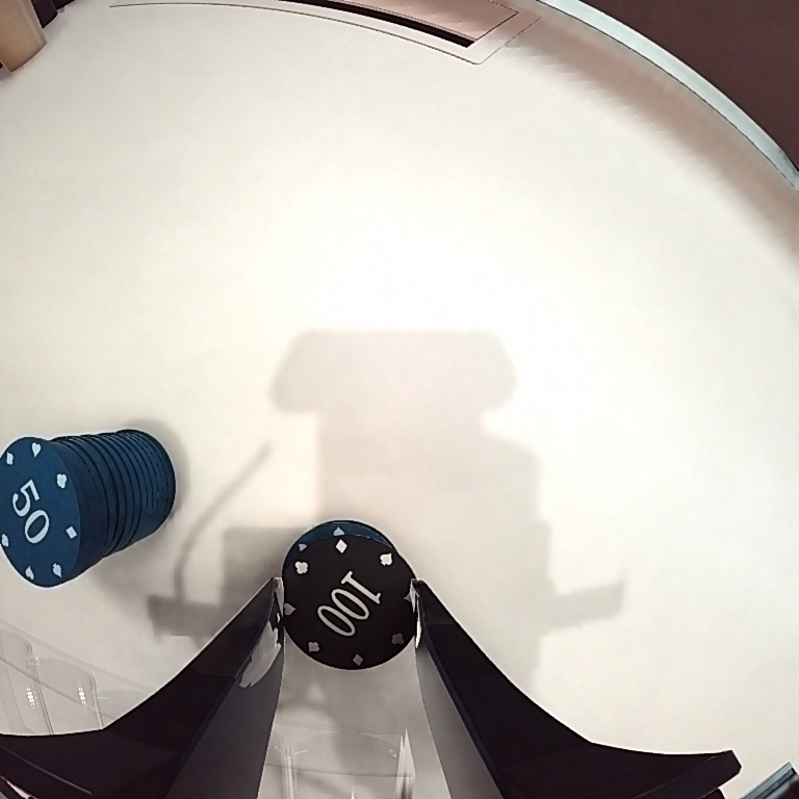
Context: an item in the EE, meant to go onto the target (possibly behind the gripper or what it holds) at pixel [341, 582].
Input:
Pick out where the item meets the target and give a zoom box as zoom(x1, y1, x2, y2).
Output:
zoom(200, 470, 470, 740)
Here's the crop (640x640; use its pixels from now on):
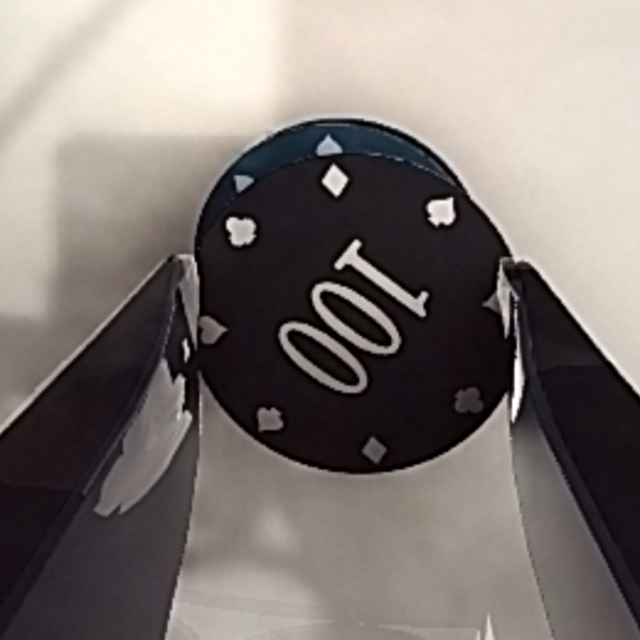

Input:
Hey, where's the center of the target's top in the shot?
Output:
[336, 266]

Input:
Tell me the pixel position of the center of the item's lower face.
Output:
[355, 314]

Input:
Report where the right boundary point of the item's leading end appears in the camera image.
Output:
[520, 344]

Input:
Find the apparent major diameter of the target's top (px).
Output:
291

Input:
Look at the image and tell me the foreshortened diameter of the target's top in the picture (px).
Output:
266

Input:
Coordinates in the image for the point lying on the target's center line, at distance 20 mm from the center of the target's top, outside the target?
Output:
[323, 316]

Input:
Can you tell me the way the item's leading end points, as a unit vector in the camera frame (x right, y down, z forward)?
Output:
[-0.06, 0.29, 0.95]

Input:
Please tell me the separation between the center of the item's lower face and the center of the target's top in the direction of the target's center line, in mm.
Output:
17.2

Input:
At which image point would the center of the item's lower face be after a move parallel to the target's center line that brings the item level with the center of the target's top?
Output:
[362, 271]

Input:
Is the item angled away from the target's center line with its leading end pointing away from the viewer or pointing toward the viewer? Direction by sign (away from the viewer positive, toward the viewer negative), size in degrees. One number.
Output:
7

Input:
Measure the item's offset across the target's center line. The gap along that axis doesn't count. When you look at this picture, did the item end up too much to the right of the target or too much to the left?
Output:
right

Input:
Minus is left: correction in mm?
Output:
-3.5 mm
